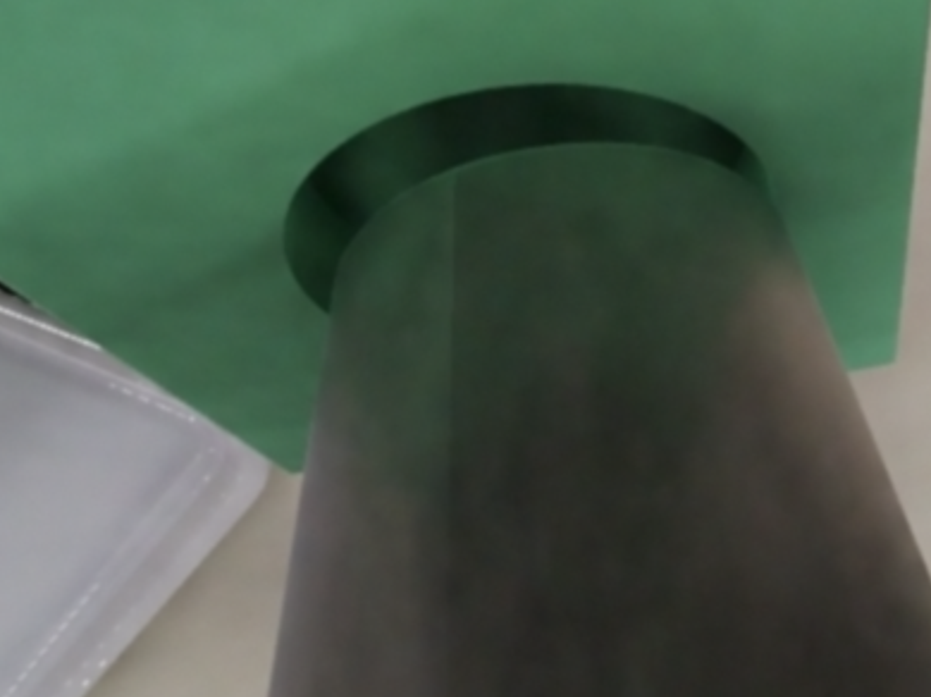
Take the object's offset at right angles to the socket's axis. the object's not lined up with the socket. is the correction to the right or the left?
to the left

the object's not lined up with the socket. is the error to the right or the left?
to the right

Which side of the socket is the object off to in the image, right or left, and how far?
Right, 3.7 mm

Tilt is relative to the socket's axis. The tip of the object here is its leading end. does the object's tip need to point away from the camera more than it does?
yes
